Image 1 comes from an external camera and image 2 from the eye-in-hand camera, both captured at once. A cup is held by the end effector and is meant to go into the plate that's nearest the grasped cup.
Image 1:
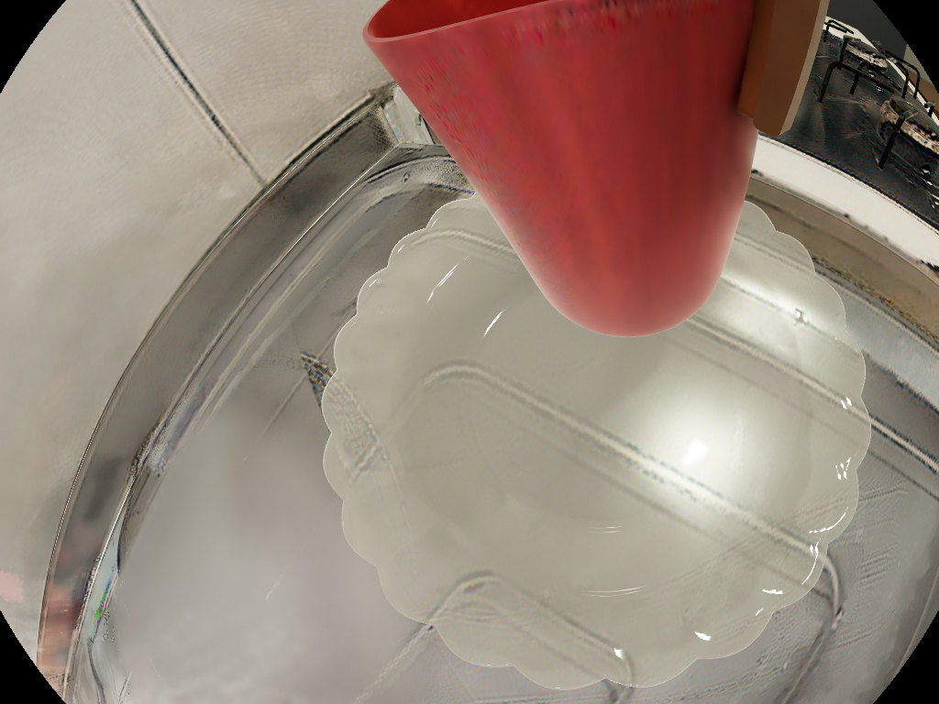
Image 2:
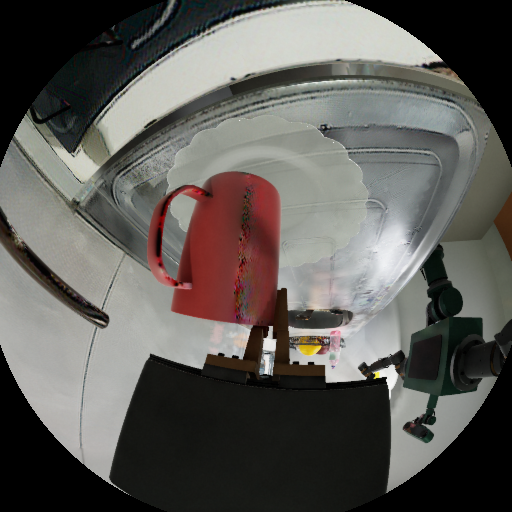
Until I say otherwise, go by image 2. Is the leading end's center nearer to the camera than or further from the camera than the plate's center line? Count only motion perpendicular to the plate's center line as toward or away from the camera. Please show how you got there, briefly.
Image 2: leading end at (240, 197), plate at (263, 218)
Image 1: leading end at (625, 247), plate at (603, 350)
Let g be the gap along the axis, d the offset away from image 2's camera, and s the offset to the right in image 2
s ≈ -26.7 mm
In image 2 it looks -16.7 mm out along the axis: 0.74 g + 0.67 d + 0.06 s = -16.7
In image 1 it looks 39.3 mm out along the axis: 0.46 g - 0.57 d - 0.68 s = 39.3
Solving: g = 7.6 mm, d = -30.9 mm
Answer: Nearer

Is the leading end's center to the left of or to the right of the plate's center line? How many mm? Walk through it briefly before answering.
Leading end at (240, 197), plate at (263, 218)
Gap along the axis ≈ 7.4 mm
Pushed straight in, it lands at (241, 192)
Its miss has a component of 26.6 px to the left
Scale that way ≈ 1.0 px/mm
Offset = 26.6 / 1.0 = 26.6 mm
Answer: Left, 26.6 mm

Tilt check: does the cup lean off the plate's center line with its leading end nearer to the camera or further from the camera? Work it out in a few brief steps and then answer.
If it were straight, the cup would be seen about 43° from end-on
It's seen about 54° from end-on
Its tail end leans 54 - 43 = 11° further from the camera, so its leading end points nearer to the camera
Answer: Nearer

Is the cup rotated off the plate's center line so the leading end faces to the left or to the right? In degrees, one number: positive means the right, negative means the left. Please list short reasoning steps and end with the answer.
Leading end at (240, 197)
50 mm back along its center line: (231, 248)
If it were straight, that would be at (229, 242)
The difference has a component of 2.6 px to the right
At about 1.28 px/mm, that's 2.6 / 1.28 = 2.0 mm
Its tail end leans asin(2.0 / 50) = 2° that way, so its leading end points to the left
Answer: -2
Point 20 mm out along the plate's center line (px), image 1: (606, 318)
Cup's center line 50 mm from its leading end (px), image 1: (608, 147)
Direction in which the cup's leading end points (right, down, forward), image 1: [0.42, 0.32, 0.85]
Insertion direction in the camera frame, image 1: [0.28, 0.45, 0.85]
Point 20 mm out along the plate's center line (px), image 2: (262, 233)
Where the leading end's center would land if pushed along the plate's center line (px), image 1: (624, 260)
